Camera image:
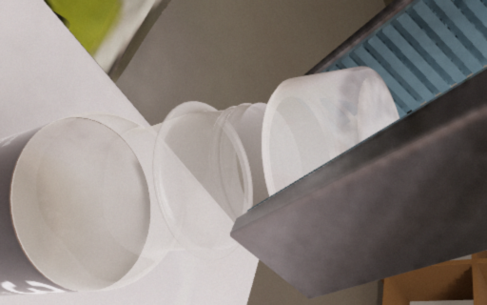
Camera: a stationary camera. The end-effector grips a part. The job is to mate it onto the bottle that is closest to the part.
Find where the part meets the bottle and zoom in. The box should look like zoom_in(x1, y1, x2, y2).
zoom_in(160, 0, 400, 240)
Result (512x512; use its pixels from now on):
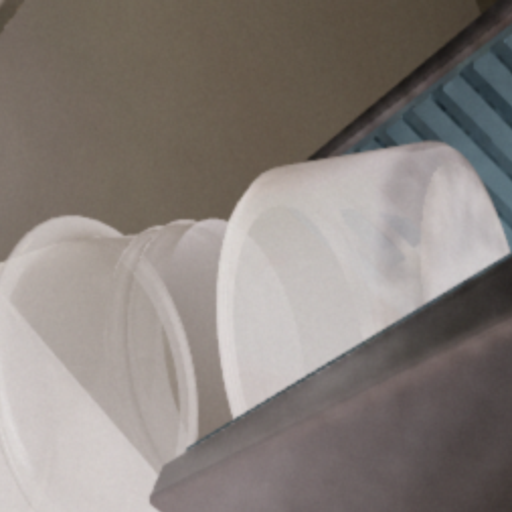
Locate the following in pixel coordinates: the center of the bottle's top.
[218, 360]
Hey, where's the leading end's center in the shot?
[307, 353]
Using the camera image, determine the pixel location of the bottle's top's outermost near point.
[137, 375]
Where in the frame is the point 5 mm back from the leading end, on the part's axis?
[348, 346]
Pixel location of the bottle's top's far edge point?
[282, 349]
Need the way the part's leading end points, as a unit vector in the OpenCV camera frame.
[-0.84, 0.15, 0.52]
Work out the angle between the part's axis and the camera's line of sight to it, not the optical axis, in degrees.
65 deg
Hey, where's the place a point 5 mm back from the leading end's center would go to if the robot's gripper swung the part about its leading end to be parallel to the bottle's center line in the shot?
[347, 345]
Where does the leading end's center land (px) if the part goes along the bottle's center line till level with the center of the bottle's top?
[234, 366]
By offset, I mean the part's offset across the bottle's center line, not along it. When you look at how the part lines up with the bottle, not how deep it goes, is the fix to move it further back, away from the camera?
No
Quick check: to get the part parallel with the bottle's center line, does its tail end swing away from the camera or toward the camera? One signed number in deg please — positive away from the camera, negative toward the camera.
0
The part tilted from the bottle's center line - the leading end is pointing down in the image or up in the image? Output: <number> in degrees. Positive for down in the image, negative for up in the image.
-1
